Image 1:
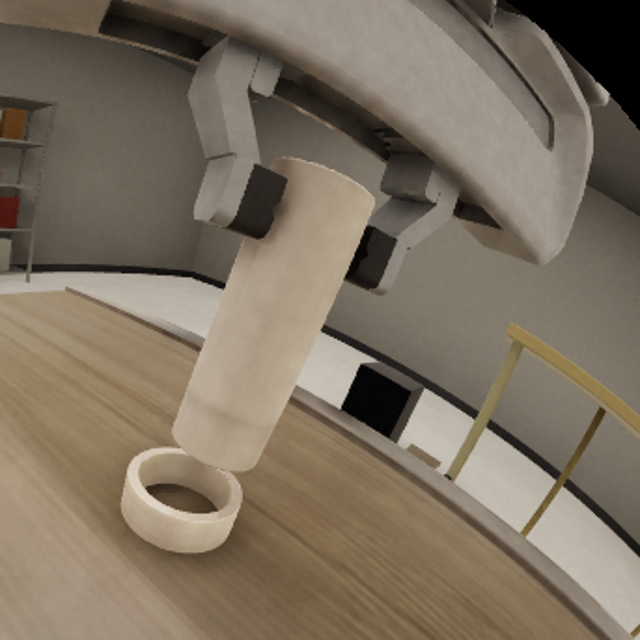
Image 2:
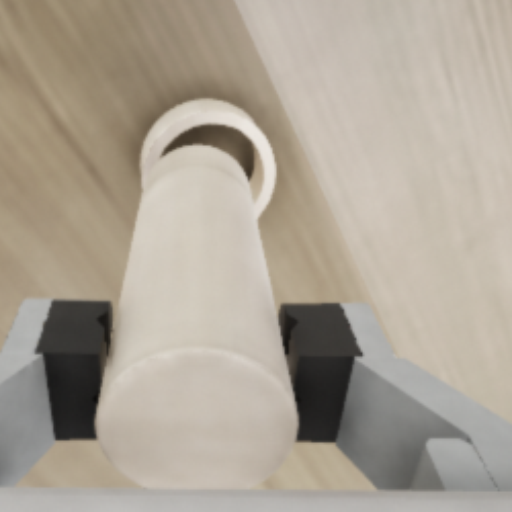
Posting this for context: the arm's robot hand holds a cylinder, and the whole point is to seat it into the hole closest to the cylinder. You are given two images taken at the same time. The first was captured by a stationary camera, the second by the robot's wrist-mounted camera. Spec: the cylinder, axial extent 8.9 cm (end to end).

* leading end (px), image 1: (214, 445)
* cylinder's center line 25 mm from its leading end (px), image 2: (196, 236)
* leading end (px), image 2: (196, 197)
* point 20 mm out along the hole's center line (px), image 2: (219, 205)

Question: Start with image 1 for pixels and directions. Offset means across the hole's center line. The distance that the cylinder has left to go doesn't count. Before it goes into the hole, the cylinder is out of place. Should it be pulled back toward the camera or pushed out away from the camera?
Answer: Pulled back

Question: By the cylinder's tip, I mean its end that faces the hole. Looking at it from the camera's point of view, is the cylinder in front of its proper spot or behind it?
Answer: behind
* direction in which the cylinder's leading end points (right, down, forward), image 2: [0.01, -0.51, 0.86]
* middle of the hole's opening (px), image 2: (209, 179)

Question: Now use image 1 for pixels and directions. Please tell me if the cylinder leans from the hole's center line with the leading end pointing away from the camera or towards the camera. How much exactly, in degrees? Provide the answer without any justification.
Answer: 3° towards

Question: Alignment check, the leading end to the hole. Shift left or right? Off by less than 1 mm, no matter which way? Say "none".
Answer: left

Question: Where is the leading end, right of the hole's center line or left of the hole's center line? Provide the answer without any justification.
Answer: right
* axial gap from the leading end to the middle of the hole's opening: 1.5 cm

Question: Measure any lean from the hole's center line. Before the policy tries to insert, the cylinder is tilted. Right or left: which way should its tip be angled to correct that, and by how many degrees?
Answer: Right, 5 degrees

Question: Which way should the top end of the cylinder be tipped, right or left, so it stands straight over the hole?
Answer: It should be tipped left.
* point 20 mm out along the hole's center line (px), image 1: (201, 430)
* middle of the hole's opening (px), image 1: (186, 480)
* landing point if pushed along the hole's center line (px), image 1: (202, 482)
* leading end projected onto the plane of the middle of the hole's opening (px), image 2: (190, 178)
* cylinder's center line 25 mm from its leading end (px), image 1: (244, 376)

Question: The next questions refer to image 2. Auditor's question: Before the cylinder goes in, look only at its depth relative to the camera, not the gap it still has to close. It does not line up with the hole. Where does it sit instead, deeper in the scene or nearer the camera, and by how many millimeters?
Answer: Nearer the camera, 2 mm

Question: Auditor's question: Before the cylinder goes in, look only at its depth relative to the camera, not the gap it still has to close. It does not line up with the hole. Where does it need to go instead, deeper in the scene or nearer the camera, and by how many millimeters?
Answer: Deeper in the scene, 2 mm
